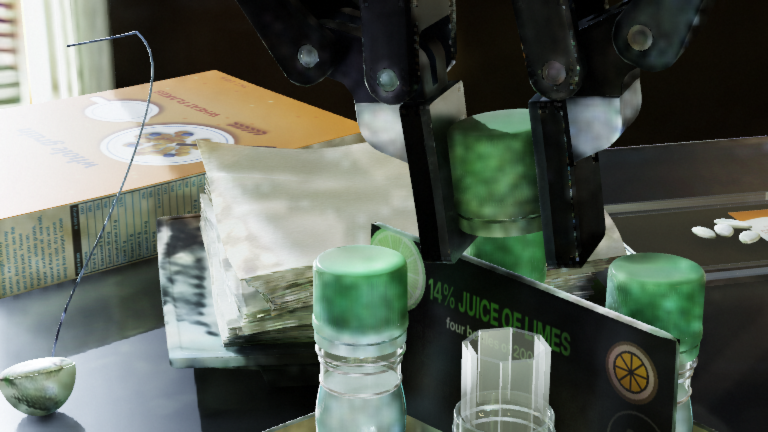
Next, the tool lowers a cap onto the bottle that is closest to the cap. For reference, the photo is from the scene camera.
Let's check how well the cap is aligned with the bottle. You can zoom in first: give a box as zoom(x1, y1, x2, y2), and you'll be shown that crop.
zoom(340, 52, 720, 432)
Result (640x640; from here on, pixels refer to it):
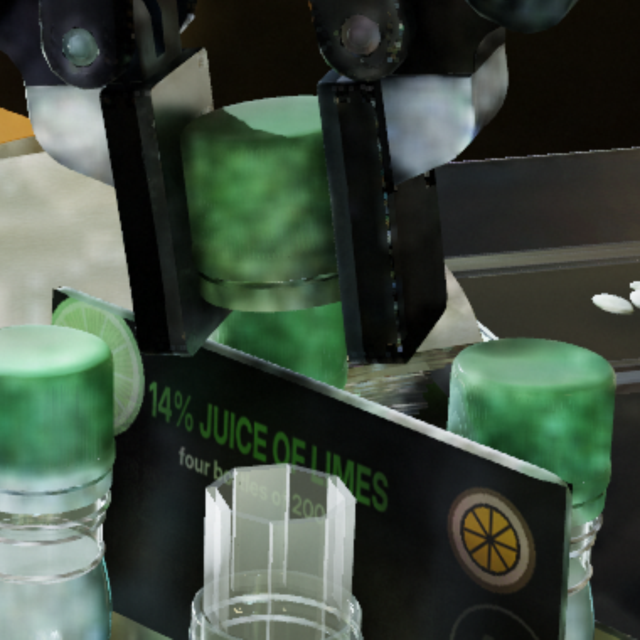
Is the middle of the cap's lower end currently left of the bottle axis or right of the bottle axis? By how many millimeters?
Right, 1 mm
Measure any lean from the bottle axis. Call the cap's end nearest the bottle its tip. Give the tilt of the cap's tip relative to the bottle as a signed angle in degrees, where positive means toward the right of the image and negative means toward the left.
+8°
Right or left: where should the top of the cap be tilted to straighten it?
right
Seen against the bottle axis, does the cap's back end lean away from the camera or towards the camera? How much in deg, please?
Away, 1 deg
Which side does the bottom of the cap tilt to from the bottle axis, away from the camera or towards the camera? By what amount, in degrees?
Towards, 1 deg
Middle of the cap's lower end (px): [291, 281]
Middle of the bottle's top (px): [280, 493]
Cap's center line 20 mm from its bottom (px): [275, 138]
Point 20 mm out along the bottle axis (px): [285, 359]
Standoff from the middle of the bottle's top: 31 mm
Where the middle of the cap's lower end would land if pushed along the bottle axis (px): [284, 494]
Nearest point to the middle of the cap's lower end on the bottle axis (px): [287, 281]
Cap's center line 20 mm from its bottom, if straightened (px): [297, 138]
